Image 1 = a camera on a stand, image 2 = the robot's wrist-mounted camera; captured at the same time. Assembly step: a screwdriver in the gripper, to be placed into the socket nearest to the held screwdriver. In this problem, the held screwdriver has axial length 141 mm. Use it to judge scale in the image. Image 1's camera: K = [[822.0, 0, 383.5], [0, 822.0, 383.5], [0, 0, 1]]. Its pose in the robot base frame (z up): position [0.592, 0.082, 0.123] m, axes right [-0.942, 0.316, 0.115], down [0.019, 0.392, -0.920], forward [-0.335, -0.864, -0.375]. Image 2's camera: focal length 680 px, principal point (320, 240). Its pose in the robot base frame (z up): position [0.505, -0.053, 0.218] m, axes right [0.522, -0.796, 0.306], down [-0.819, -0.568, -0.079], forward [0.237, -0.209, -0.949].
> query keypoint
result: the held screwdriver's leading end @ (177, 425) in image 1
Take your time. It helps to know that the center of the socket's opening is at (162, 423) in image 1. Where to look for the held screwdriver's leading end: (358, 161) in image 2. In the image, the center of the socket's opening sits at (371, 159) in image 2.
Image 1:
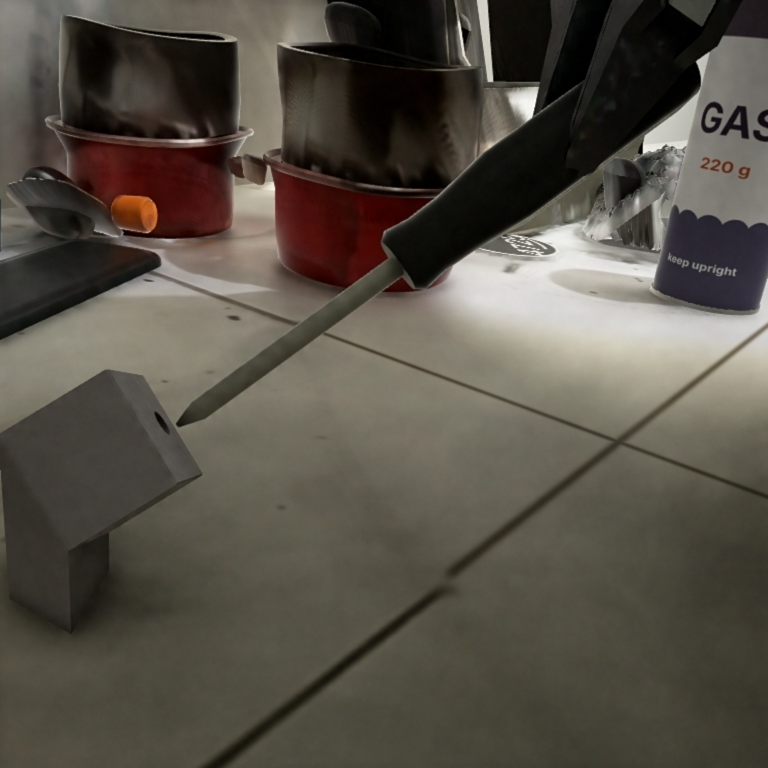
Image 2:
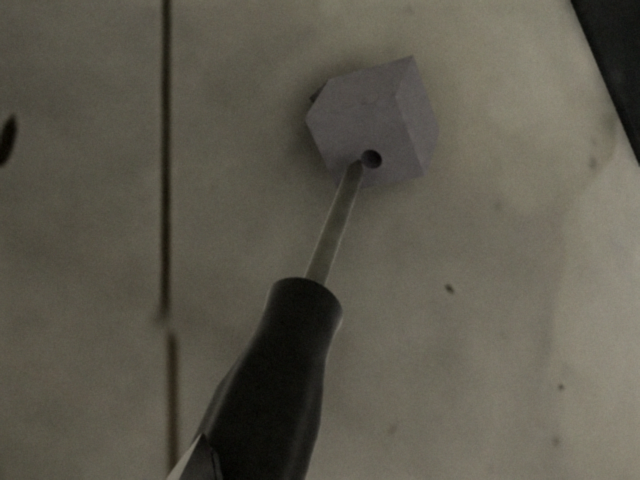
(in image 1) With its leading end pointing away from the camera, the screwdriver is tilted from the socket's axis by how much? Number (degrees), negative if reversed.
1

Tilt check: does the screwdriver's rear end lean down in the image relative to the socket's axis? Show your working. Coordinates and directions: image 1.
Leading end at (177, 425)
50 mm back along its center line: (357, 295)
If it were straight, that would be at (366, 309)
The difference has a component of 17.4 px up in the image
At about 4.44 px/mm, that's 17.4 / 4.44 = 3.9 mm
Its rear end leans asin(3.9 / 50) = 4° that way, so its leading end points down in the image
Answer: no

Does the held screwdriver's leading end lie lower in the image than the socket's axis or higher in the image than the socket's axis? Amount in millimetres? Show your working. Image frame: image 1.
Leading end at (177, 425), socket at (162, 423)
Gap along the axis ≈ 3.0 mm
Pushed straight in, it lands at (165, 432)
Its miss has a component of 9.9 px down in the image
Scale that way ≈ 4.44 px/mm
Offset = 9.9 / 4.44 = 2.2 mm
Answer: lower, 2.2 mm

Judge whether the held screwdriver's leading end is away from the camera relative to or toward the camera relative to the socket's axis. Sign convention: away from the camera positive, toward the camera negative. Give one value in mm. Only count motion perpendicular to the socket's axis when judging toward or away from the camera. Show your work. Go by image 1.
Image 1: leading end at (177, 425), socket at (162, 423)
Image 2: leading end at (358, 161), socket at (371, 159)
Let g be the gap along the axis, d the offset away from image 1's camera, and s the offset downward in image 1
s ≈ 2.2 mm
In image 1 it looks 2.5 mm out along the axis: 0.98 g + 0.21 d = 2.5
In image 2 it looks -3.1 mm across the axis (right is positive): 0.74 d - 0.67 s = -3.1
Solving: g = 3.0 mm, d = -2.2 mm
Answer: -2.2
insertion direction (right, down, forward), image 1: [-0.85, 0.52, -0.03]
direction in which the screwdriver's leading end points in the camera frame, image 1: [-0.81, 0.59, -0.01]
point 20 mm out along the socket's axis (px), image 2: (354, 198)
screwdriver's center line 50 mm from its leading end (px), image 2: (318, 269)
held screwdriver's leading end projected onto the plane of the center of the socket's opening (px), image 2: (361, 155)
